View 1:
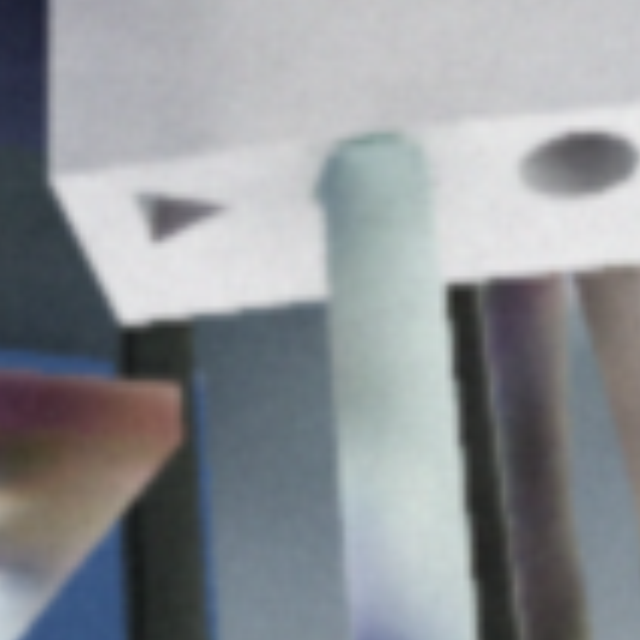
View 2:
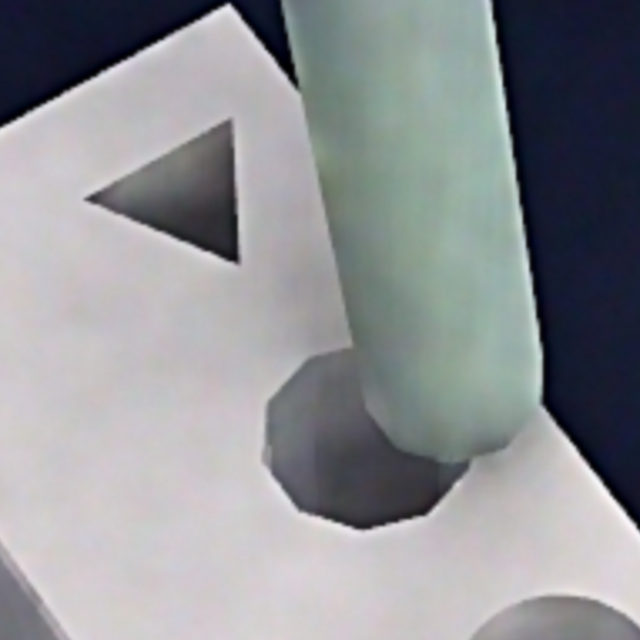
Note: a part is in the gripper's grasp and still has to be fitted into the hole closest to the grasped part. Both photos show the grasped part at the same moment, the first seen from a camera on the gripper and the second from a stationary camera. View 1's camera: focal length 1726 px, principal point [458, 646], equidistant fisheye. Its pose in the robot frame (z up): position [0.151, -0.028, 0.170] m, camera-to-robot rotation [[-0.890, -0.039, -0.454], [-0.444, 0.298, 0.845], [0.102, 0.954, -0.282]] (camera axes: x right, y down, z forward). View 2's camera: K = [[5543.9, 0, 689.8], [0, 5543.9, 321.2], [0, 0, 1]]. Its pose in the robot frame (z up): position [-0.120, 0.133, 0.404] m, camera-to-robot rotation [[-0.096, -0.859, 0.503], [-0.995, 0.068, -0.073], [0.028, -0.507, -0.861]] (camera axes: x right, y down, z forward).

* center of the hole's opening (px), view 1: [375, 187]
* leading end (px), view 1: [376, 167]
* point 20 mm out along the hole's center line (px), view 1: [389, 337]
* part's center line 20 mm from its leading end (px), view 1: [389, 327]
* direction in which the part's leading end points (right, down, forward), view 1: [-0.09, -0.97, 0.21]
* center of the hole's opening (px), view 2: [368, 435]
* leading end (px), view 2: [454, 383]
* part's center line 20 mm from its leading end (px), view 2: [429, 243]
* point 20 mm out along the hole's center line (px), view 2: [361, 290]
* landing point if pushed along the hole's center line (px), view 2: [454, 394]
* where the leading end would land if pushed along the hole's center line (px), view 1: [375, 156]

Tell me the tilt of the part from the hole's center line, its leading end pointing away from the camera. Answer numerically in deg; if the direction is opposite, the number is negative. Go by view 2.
+1

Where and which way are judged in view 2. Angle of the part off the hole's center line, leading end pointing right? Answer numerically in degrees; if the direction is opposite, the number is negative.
+4

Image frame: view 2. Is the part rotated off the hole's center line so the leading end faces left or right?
right

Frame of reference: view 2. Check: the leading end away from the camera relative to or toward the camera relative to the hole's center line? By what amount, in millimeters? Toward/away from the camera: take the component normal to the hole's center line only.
3.1 mm away

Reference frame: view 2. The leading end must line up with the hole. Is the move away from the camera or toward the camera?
toward

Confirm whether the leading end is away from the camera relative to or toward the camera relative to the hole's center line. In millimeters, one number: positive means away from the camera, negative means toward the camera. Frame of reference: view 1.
-6.9

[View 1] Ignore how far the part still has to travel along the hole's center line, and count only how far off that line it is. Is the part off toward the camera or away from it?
toward
